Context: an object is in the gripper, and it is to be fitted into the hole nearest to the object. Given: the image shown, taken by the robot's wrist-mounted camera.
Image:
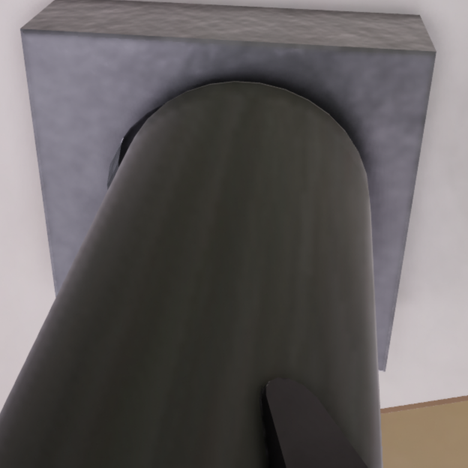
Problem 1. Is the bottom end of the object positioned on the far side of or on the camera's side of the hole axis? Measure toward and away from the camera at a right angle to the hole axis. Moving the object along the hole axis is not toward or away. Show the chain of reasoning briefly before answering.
Leading end at (244, 189), hole at (230, 204)
Gap along the axis ≈ 2.4 mm
Pushed straight in, it lands at (245, 183)
Its miss has a component of 23.5 px towards the camera
Scale that way ≈ 3.19 px/mm
Offset = 23.5 / 3.19 = 7.4 mm
Answer: camera's side
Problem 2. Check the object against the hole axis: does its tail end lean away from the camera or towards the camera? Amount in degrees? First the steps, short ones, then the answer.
If it were straight, the object would be seen about 35° from end-on
It's seen about 34° from end-on
Its tail end leans 35 - 34 = 1° towards the camera, so its leading end points away from the camera
Answer: 1° towards
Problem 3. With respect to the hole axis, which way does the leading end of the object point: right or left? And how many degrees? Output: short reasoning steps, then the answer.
Leading end at (244, 189)
50 mm back along its center line: (214, 338)
If it were straight, that would be at (218, 342)
The difference has a component of 4.6 px left
At about 5.43 px/mm, that's 4.6 / 5.43 = 0.8 mm
Its tail end leans asin(0.8 / 50) = 1° that way, so its leading end points right
Answer: 1° right
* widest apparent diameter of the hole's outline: 253 px
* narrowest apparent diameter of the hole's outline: 208 px
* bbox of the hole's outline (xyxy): [108, 90, 360, 302]
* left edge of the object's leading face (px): (127, 165)
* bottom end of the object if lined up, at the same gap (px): (229, 210)
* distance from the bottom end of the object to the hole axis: 7.9 mm
